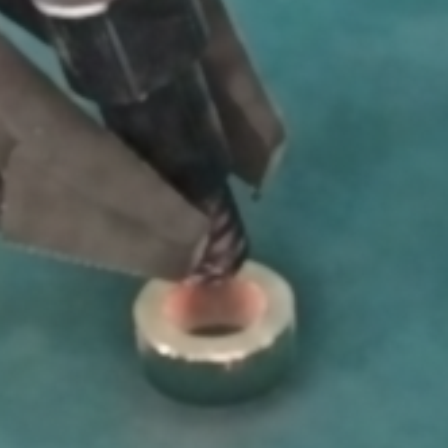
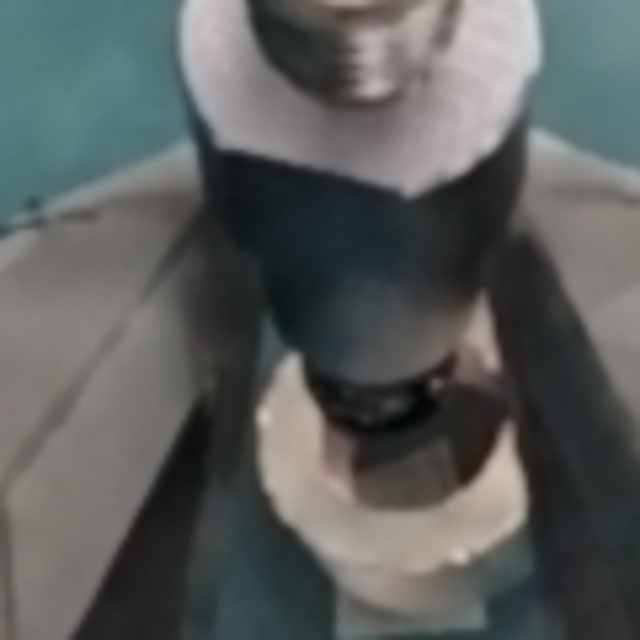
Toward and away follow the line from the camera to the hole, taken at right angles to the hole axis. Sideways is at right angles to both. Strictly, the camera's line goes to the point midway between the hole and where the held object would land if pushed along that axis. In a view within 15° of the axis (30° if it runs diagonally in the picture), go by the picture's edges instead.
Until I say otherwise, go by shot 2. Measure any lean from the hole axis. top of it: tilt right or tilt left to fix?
left
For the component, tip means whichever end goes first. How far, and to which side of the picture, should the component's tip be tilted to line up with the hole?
9° to the right
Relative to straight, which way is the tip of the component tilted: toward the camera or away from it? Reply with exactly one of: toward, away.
away
